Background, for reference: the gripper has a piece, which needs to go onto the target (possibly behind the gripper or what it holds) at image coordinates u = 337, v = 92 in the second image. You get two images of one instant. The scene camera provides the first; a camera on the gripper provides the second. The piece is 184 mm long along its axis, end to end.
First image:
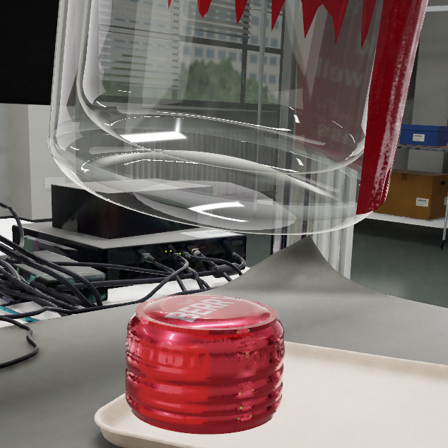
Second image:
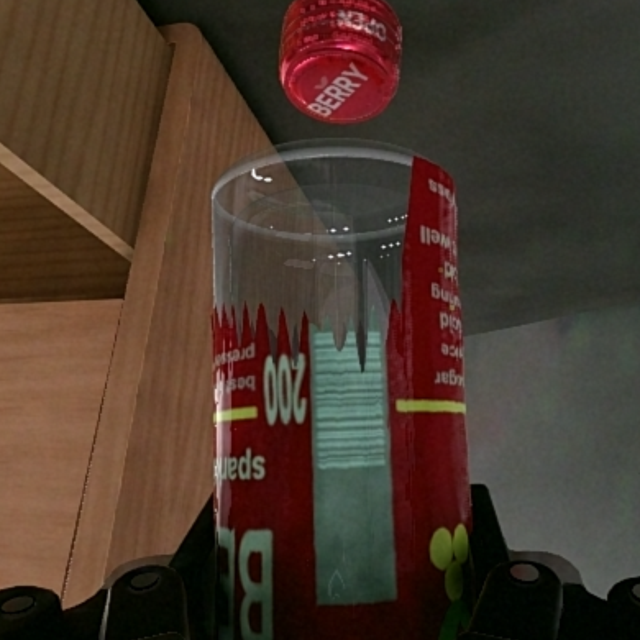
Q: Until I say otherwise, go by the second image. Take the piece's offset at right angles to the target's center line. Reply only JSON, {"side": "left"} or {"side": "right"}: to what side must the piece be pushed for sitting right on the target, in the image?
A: {"side": "left"}
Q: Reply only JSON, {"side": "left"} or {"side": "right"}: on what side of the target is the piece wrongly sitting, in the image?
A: {"side": "right"}
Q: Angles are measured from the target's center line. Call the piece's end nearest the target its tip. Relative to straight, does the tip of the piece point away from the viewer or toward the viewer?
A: toward
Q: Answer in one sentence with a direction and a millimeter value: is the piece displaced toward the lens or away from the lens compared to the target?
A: It is displaced 4.9 mm away from the lens.
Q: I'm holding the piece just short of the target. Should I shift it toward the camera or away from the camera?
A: I should shift it toward the camera.
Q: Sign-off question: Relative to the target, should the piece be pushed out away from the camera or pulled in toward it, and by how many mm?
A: In toward the camera, 4.9 mm
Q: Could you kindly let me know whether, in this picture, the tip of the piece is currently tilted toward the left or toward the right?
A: The tip is tilted toward the left.
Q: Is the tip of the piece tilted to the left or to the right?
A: The tip is tilted to the left.
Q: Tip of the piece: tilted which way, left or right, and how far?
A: 6° to the left
